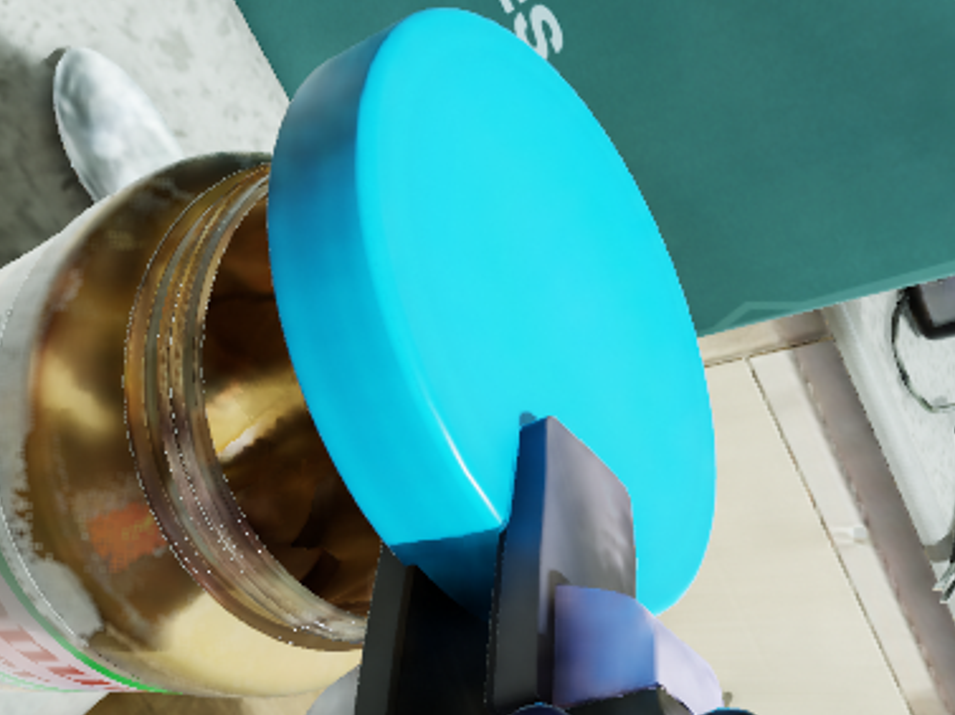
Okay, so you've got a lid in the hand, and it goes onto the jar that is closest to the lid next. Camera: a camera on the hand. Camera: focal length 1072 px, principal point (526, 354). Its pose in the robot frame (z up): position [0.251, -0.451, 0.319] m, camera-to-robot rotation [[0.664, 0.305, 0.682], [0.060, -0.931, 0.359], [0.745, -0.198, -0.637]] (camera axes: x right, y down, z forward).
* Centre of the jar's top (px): (401, 380)
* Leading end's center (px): (489, 333)
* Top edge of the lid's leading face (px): (385, 50)
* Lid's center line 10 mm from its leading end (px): (542, 312)
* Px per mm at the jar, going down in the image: 5.6
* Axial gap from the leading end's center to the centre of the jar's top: 28.9 mm
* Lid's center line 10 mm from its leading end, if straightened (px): (537, 319)
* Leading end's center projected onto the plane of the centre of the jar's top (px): (368, 368)
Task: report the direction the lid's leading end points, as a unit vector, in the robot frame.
[-0.13, -0.17, -0.98]
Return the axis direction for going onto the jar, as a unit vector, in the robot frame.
[0.00, 0.00, -1.00]
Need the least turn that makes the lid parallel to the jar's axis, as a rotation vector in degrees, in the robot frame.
[10, -7, 0]
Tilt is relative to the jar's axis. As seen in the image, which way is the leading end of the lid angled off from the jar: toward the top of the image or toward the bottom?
bottom
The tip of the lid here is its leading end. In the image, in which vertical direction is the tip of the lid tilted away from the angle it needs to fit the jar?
Down
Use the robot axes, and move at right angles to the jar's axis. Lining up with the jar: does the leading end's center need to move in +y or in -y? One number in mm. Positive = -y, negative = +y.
-0.1
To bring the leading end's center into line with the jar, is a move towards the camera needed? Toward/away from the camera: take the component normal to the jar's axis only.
No
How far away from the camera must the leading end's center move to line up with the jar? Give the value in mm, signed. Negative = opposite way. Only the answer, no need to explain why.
+6.6
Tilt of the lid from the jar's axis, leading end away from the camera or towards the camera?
Towards
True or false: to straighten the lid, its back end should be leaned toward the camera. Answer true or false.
true
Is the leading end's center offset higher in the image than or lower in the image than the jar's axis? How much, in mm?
3.6 mm higher
